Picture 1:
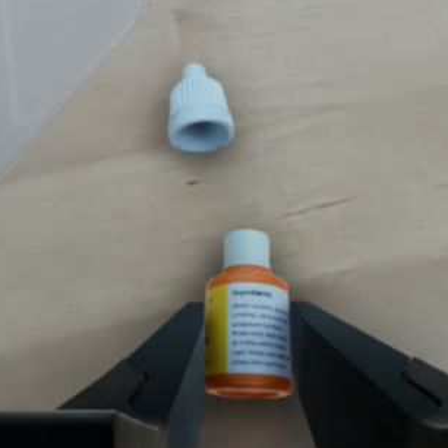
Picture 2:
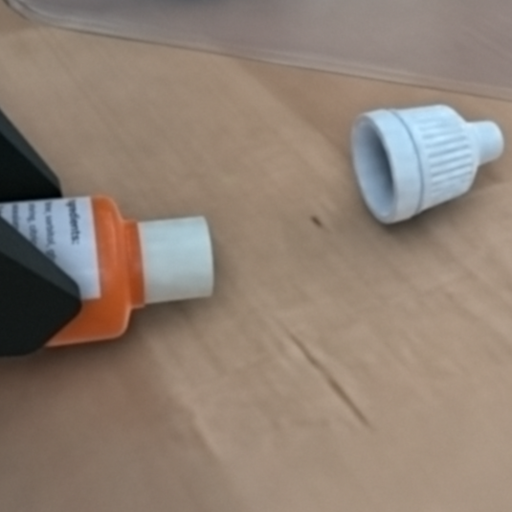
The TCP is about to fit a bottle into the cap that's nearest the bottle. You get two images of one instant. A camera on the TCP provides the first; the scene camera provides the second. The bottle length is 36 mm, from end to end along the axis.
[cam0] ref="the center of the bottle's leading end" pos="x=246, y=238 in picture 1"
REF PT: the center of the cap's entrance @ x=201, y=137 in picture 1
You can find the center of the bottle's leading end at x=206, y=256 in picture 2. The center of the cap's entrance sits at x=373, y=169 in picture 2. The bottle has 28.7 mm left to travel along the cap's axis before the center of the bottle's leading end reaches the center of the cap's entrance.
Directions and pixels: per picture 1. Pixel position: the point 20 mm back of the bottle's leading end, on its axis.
x=246, y=319
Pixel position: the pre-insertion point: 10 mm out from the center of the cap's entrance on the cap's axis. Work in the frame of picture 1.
x=205, y=171
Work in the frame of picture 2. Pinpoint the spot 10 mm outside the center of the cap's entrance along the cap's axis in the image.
x=312, y=184
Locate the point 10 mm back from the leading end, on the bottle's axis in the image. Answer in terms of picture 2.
x=131, y=264
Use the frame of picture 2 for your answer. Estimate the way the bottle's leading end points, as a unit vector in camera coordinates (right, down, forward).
[0.94, -0.08, 0.32]
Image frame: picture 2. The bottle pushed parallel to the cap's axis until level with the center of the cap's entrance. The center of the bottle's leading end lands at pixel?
x=395, y=205
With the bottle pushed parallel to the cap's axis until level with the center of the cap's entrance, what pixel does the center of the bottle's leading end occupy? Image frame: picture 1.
x=231, y=136
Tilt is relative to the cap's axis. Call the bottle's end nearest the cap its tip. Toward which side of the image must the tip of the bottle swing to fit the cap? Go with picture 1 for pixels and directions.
Left
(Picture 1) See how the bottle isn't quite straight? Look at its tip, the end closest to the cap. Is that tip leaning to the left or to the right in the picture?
Right
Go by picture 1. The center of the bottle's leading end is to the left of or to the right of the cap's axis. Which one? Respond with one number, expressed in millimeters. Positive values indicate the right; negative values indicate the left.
7.7
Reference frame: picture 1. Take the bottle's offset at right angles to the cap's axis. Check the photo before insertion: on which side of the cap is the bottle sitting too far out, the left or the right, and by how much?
The right, 7.7 mm
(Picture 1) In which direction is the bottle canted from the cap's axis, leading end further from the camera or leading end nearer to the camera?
further
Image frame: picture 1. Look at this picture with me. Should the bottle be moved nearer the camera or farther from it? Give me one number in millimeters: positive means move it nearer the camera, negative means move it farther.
+2.1 mm
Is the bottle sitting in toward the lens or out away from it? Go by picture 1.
out
